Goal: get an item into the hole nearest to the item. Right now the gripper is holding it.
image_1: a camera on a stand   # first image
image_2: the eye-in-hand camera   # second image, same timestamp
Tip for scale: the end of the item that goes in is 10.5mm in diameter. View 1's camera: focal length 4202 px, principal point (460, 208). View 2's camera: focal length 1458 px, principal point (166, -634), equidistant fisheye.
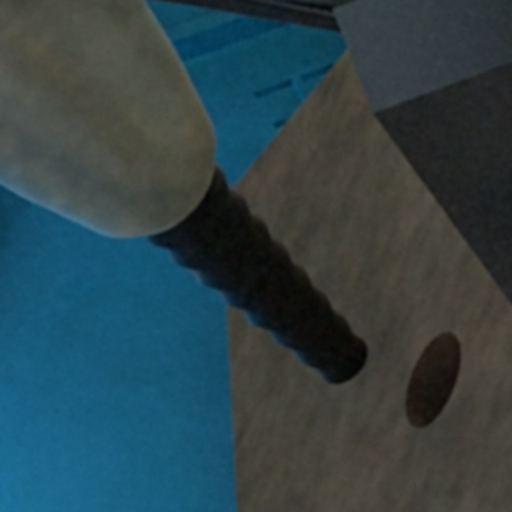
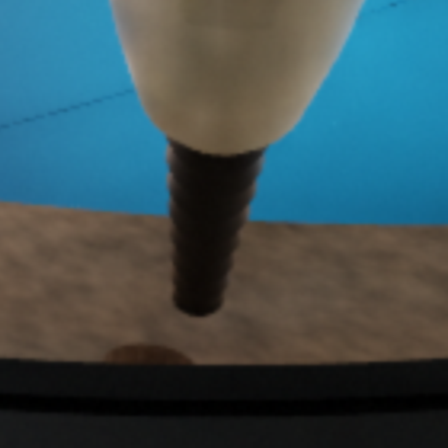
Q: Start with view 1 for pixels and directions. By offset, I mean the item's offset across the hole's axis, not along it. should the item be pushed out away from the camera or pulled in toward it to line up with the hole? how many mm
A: pulled in toward the camera, 8.6 mm
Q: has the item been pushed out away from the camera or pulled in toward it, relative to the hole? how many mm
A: pushed out away from the camera, 8.6 mm
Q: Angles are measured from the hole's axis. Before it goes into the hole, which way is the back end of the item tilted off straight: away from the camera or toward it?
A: The back end is tilted 22.4° toward the camera.
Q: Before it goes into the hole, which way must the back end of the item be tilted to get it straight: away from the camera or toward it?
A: The back end must be tilted 22.4° away from the camera.
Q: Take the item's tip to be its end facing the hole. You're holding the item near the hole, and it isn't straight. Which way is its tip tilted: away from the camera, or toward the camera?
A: away
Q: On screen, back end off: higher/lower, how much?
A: Higher, 16.2°
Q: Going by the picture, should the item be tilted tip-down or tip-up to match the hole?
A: tip-up
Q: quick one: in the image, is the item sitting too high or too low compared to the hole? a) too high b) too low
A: b
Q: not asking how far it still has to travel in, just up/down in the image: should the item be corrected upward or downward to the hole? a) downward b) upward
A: b
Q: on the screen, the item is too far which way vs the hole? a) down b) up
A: a
